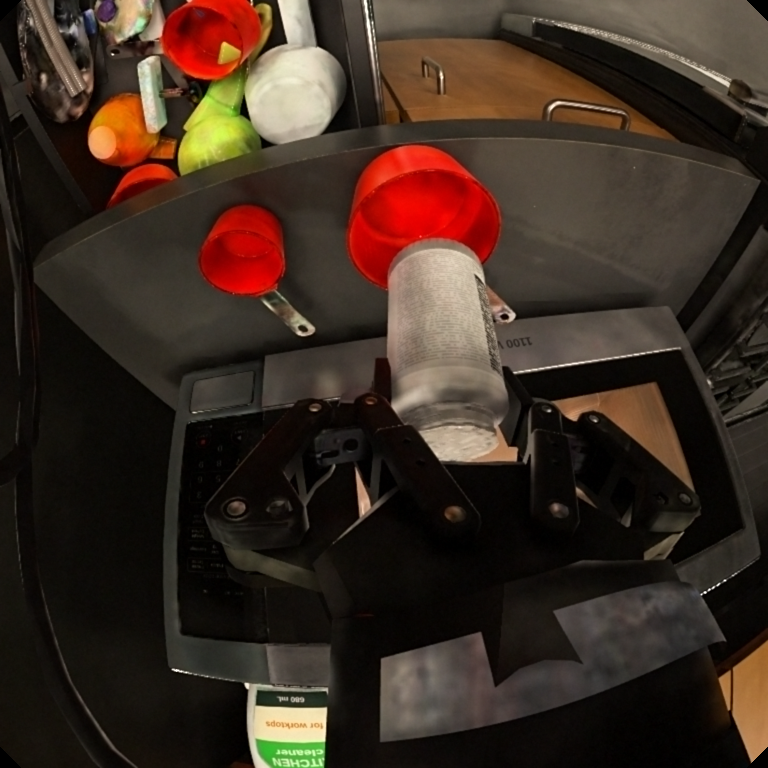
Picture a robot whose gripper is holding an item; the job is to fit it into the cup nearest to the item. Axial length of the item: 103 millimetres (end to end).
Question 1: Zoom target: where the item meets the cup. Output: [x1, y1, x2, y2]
[170, 70, 640, 540]
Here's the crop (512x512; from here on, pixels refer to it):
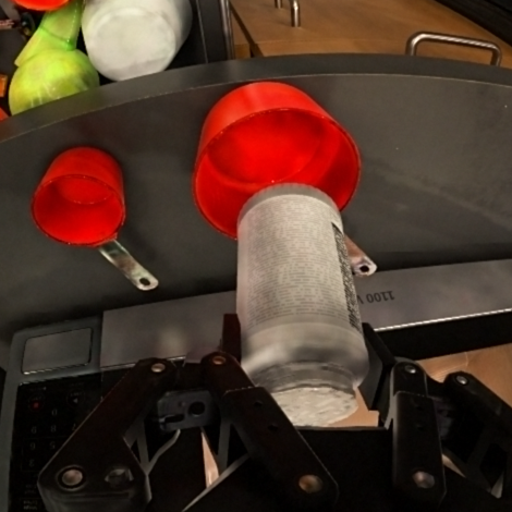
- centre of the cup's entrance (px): [278, 184]
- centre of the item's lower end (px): [288, 220]
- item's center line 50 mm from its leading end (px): [296, 297]
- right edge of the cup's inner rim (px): [358, 163]
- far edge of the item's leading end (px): [298, 252]
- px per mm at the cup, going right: 1.9
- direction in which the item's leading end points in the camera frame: [0.02, -0.86, 0.51]
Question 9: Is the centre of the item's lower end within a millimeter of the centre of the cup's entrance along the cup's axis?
no
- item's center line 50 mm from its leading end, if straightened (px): [311, 298]
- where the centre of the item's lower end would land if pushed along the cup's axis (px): [281, 194]
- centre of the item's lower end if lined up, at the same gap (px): [287, 209]
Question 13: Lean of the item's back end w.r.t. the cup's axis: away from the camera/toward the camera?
toward
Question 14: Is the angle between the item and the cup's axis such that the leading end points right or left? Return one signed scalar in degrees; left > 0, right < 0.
-7
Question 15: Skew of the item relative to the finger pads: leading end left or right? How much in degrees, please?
0°
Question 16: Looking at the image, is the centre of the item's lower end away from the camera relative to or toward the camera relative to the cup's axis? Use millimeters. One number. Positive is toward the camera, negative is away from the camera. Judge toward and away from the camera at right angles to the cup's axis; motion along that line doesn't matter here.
-7.6
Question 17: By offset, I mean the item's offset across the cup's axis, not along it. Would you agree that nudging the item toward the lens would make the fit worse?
No
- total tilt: 8°
